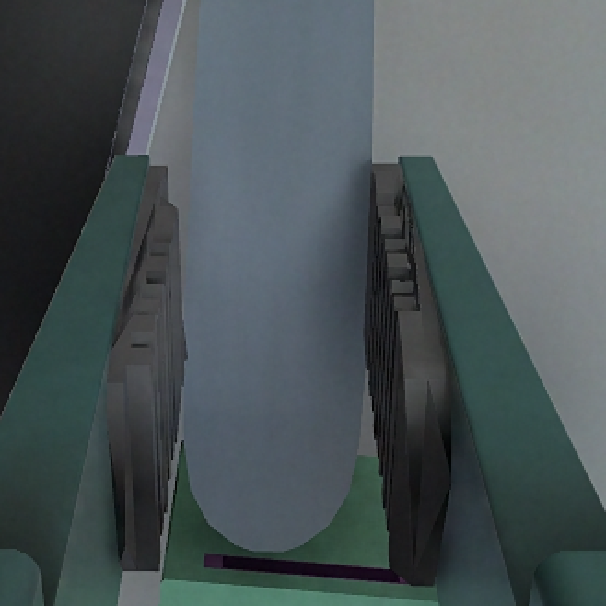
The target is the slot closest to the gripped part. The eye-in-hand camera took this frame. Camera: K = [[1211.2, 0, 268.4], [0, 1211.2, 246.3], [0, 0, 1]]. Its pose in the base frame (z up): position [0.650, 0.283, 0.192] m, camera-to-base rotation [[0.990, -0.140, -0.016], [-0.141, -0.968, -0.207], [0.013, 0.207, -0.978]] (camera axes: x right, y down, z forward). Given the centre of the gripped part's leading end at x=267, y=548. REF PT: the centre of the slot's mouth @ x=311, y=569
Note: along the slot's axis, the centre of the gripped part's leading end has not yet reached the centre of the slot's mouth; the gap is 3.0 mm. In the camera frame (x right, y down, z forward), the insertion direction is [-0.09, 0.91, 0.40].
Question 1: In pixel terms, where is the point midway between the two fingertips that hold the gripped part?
x=273, y=251

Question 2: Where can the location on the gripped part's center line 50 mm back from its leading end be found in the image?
x=280, y=187

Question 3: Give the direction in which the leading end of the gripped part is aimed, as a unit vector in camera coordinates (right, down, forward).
[-0.03, 0.96, 0.28]

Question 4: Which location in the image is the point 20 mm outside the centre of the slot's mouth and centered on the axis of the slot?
x=327, y=444

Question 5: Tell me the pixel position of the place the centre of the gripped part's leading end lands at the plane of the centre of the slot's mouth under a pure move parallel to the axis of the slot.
x=265, y=565

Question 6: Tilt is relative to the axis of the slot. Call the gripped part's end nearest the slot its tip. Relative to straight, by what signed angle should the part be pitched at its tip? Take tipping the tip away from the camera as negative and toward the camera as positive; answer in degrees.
-7°

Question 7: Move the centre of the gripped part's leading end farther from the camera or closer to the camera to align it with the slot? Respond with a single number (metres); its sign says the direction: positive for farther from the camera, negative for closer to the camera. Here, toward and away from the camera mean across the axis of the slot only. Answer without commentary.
0.0006

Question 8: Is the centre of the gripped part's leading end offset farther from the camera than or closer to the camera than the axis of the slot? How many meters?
closer, 0.0006 m

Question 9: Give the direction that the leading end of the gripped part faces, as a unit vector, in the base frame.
[-0.17, -0.98, -0.08]

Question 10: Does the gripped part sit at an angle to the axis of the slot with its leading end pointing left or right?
right

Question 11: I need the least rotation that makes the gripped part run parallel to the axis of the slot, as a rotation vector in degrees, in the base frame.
[7, -1, -3]

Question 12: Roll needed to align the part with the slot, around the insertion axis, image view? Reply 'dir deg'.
cw 2

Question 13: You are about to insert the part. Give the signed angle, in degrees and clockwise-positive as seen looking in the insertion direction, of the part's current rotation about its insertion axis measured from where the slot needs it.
-2°

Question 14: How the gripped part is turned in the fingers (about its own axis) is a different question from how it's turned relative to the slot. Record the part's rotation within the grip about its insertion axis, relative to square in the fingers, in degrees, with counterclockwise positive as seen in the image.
+2°

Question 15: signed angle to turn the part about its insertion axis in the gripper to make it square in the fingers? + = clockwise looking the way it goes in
+2°
